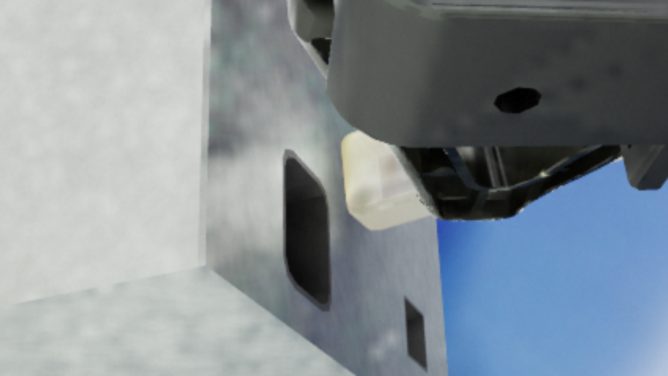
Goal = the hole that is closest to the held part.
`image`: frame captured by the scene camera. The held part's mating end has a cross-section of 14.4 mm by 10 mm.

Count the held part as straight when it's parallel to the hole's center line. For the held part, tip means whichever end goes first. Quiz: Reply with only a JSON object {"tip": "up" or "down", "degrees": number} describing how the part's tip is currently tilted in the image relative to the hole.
{"tip": "down", "degrees": 5}
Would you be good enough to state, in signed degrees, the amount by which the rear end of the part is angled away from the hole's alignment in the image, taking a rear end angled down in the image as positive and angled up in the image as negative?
-5°
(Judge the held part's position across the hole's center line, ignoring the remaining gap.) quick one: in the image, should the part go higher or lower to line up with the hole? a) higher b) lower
b
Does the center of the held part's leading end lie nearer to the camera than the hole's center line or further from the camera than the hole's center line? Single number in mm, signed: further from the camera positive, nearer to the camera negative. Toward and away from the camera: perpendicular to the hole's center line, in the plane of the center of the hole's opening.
14.5
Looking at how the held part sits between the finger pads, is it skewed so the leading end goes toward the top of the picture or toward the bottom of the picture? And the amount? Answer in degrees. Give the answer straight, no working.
0°
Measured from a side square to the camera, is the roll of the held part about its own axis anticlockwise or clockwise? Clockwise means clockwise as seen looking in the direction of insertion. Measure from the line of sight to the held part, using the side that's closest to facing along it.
clockwise
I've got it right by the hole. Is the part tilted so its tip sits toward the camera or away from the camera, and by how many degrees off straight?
Tip away from the camera, 2°
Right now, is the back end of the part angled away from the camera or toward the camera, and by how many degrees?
Toward the camera, 2 degrees
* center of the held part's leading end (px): (352, 186)
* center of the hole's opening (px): (307, 230)
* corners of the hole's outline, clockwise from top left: (284, 147), (326, 192), (330, 311), (286, 274)
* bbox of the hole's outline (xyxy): [284, 147, 330, 311]
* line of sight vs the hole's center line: 69°
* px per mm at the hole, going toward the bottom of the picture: 7.0
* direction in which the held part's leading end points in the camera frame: [-0.95, 0.27, 0.17]
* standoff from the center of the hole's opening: 3.1 mm
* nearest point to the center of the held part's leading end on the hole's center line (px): (328, 226)
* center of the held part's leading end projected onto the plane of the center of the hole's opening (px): (333, 190)
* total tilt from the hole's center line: 6°
